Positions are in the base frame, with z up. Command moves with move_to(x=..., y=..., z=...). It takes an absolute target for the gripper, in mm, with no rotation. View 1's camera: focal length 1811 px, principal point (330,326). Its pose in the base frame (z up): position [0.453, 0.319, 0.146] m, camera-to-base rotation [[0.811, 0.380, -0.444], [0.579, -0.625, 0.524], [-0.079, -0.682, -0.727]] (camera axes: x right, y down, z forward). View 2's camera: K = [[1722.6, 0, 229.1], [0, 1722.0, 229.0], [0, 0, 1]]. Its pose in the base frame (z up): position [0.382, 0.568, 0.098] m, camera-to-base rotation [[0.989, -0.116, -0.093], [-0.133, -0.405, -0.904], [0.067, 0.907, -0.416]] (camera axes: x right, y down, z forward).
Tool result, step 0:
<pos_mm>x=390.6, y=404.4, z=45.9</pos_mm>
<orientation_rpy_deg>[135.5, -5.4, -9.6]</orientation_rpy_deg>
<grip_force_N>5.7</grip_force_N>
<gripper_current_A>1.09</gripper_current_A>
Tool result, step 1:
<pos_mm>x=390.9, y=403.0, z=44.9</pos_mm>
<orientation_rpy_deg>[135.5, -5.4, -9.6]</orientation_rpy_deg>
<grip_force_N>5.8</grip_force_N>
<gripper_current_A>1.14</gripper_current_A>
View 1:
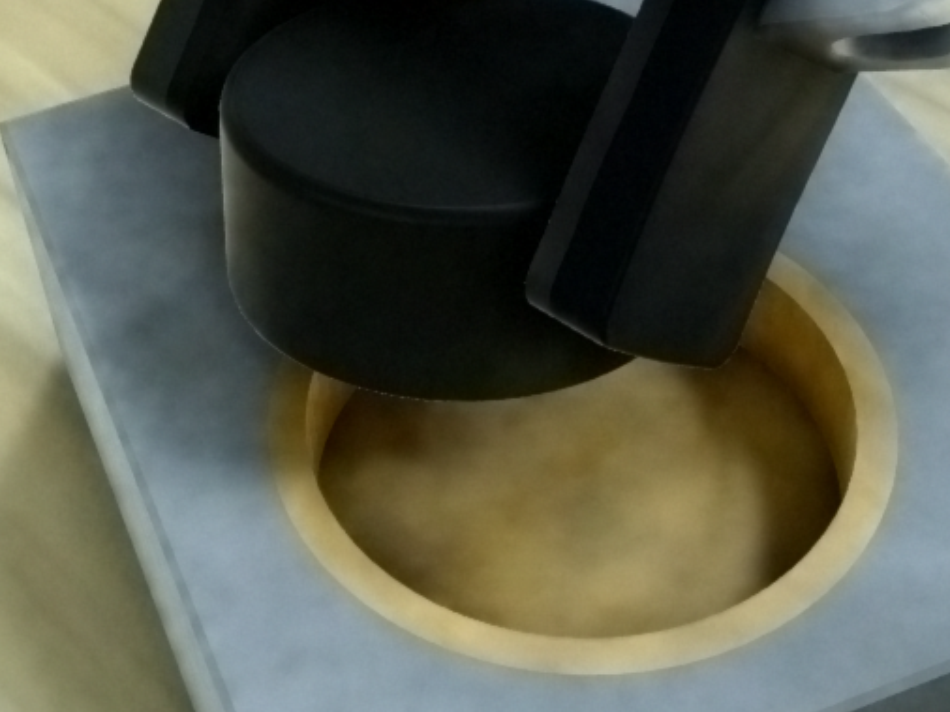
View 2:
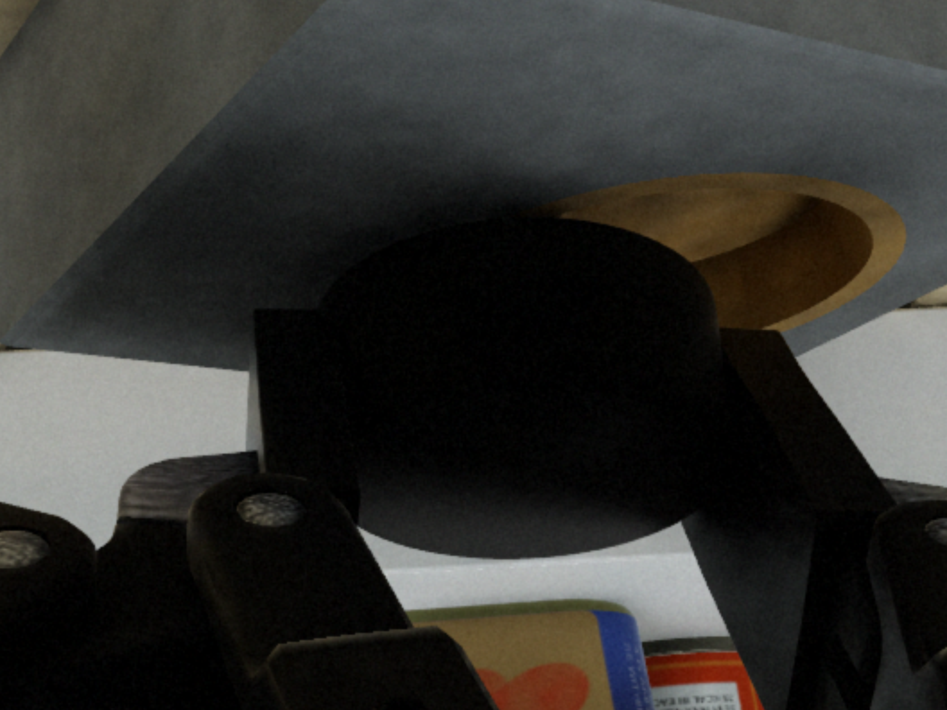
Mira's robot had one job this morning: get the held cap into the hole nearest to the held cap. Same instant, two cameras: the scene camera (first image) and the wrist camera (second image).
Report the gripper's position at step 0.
x=390.6, y=404.4, z=45.9
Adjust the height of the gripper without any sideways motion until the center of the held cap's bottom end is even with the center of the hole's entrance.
move_to(x=390.9, y=403.0, z=39.9)
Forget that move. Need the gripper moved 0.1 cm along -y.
move_to(x=390.9, y=402.0, z=44.9)
